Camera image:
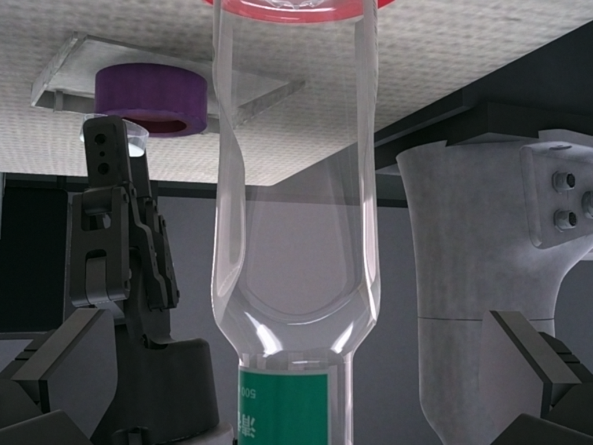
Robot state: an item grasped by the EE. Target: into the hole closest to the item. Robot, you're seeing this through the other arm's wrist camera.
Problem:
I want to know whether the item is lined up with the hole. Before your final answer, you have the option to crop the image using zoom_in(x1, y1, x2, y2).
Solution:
zoom_in(0, 10, 230, 240)
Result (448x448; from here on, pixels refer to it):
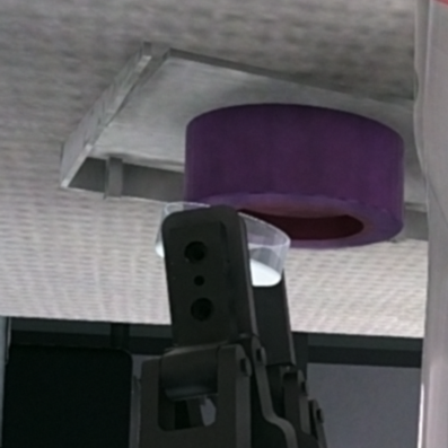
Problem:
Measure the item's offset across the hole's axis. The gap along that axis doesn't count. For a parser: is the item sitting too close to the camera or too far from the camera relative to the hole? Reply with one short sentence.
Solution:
It is too close to the camera.
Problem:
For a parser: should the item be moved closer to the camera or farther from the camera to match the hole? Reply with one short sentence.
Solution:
It should be moved farther from the camera.
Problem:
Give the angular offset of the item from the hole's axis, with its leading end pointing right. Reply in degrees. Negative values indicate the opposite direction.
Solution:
+12
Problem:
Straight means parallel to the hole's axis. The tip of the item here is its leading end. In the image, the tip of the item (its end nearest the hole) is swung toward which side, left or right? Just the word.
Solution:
right
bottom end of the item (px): (227, 225)
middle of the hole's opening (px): (295, 223)
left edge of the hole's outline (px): (224, 219)
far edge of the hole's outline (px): (293, 240)
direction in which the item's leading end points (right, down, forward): [0.19, -0.97, 0.15]
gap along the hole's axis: 0.0066 m
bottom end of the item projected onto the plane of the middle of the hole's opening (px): (228, 203)
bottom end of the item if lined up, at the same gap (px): (294, 244)
